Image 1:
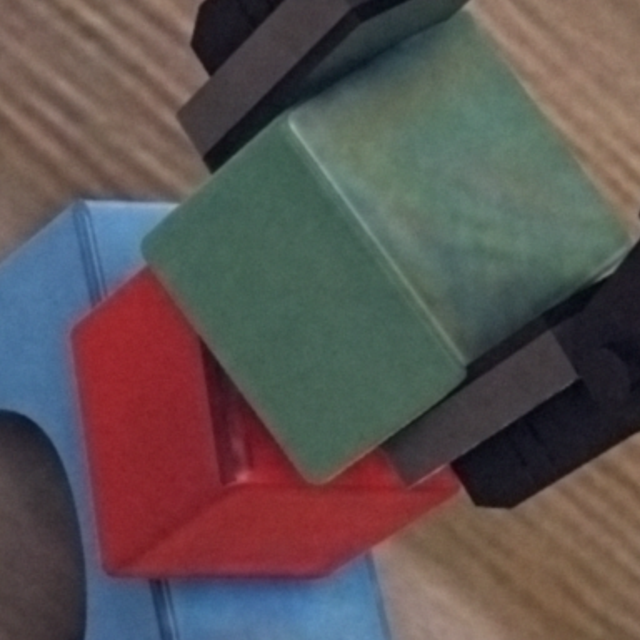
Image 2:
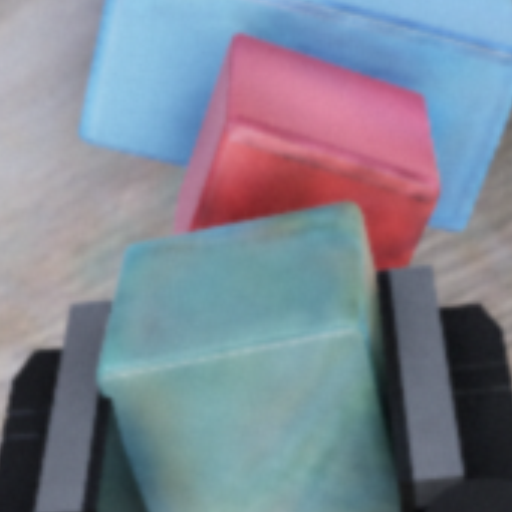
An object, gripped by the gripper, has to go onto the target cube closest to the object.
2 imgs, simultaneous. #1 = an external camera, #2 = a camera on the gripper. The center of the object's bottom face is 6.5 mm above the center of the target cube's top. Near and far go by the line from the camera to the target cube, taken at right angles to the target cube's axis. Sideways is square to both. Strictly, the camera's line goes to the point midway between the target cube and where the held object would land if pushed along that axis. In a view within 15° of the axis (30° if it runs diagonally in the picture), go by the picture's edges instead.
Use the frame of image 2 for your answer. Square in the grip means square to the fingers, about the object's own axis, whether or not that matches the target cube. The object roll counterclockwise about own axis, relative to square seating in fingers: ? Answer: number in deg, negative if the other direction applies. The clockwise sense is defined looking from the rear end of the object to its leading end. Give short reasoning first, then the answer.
Across its leading end, its midline runs from [152, 337] to [382, 294]
Square in the fingers, that would run from [149, 328] to [384, 303]
So it's rolled about 6° counterclockwise
So: 6
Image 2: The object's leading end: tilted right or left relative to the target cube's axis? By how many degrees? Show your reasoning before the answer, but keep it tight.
Leading end at [265, 316]
20 mm back along its center line: [262, 407]
If it were straight, that would be at [265, 408]
The difference has a component of 2.8 px left
At about 8.44 px/mm, that's 2.8 / 8.44 = 0.3 mm
Its rear end leans asin(0.3 / 20) = 1° that way, so its leading end points right
So: 1 deg right
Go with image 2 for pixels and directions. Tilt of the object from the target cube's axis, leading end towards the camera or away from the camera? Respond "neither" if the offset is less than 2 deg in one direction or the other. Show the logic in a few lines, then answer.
Leading end at [265, 316]
20 mm back along its center line: [262, 407]
If it were straight, that would be at [265, 408]
The difference has a component of 0.7 px towards the camera
At about 6.76 px/mm, that's 0.7 / 6.76 = 0.1 mm
Its rear end leans asin(0.1 / 20) = 0° that way
So: neither
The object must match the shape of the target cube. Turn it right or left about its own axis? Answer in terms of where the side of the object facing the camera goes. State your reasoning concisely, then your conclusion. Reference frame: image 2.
Across its leading end, its midline runs from [152, 337] to [382, 294]
Matched to the target cube, that would run from [152, 281] to [375, 349]
So it's rolled about 33° left
So: Right
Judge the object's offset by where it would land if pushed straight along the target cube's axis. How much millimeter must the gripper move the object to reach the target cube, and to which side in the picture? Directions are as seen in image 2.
4.5 mm to the right
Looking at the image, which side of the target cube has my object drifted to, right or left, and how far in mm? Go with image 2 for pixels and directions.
Left, 4.5 mm
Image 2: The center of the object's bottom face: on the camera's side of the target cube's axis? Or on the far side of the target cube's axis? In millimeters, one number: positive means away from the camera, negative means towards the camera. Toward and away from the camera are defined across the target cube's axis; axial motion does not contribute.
5.7
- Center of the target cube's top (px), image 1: [337, 354]
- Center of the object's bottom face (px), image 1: [310, 305]
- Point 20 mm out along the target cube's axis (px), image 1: [442, 279]
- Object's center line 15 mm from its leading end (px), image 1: [389, 245]
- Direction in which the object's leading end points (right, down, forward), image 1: [-0.58, 0.38, 0.72]
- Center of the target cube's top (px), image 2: [299, 251]
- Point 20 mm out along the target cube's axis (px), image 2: [302, 337]
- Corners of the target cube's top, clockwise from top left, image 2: [226, 122], [447, 193], [364, 365], [159, 306]
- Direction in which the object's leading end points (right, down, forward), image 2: [0.03, -0.60, 0.80]
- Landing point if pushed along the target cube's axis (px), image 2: [265, 289]
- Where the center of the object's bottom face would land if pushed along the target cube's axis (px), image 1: [278, 329]
